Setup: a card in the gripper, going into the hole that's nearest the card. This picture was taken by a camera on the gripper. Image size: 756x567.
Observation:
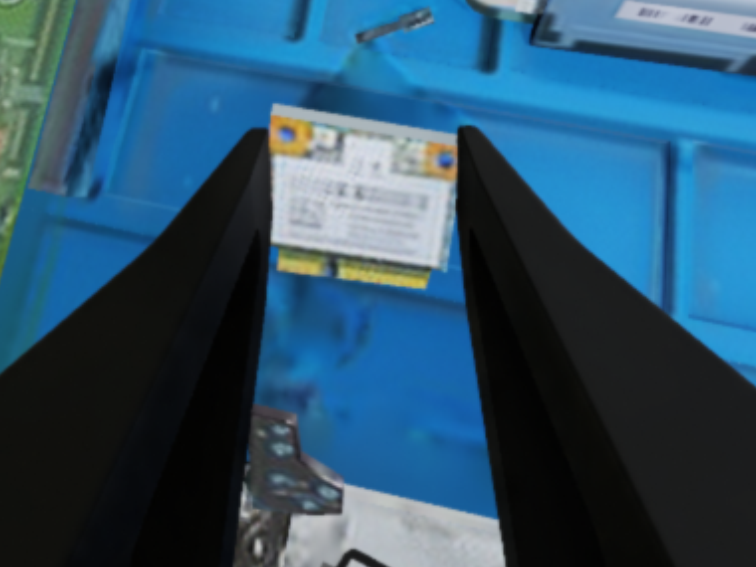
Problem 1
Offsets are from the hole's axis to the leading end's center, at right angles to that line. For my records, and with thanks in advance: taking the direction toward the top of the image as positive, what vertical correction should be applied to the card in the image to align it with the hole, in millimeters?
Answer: +4.0 mm
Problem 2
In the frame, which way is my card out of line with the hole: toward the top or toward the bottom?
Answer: bottom
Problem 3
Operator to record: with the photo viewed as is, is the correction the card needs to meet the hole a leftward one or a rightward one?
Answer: Rightward
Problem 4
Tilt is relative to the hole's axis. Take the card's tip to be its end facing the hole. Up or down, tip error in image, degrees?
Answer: Up 35°
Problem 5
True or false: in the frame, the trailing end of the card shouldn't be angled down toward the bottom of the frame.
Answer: True
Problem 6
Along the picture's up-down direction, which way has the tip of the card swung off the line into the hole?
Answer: Upward
